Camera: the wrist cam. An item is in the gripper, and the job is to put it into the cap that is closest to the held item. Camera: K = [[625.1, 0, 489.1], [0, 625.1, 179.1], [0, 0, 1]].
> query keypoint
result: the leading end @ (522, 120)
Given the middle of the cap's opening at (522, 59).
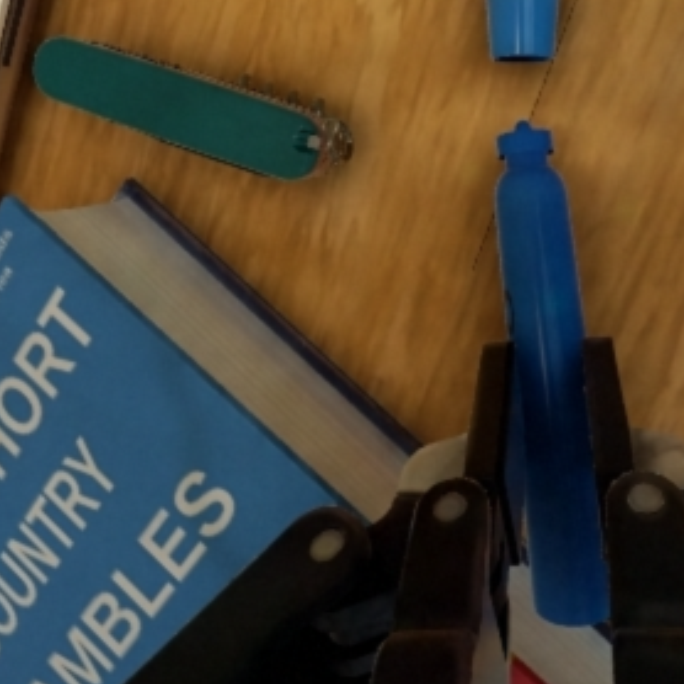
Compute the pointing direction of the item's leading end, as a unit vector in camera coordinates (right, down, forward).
[-0.11, -0.99, 0.11]
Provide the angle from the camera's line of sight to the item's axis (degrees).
78 deg
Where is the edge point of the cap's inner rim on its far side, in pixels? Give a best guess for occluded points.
(522, 62)
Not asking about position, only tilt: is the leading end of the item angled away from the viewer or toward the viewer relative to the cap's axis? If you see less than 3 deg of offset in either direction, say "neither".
Away
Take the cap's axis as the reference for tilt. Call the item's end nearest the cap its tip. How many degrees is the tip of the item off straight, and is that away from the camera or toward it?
11°, away from the camera
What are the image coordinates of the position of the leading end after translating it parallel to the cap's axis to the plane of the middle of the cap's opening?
(522, 55)
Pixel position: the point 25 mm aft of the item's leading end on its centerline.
(534, 227)
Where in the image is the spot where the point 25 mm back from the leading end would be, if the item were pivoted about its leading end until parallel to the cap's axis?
(521, 226)
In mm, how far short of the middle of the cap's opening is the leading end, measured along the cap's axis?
14.8 mm
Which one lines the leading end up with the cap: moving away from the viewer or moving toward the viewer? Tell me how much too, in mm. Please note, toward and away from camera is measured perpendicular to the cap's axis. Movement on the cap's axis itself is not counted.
Hard to tell from this view: probably between 4.0 mm away and 27.0 mm away. A closer look or another angle would help.
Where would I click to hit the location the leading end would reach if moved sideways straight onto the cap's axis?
(522, 120)
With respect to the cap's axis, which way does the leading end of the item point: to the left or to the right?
Left
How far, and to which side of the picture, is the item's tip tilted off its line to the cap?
6° to the left
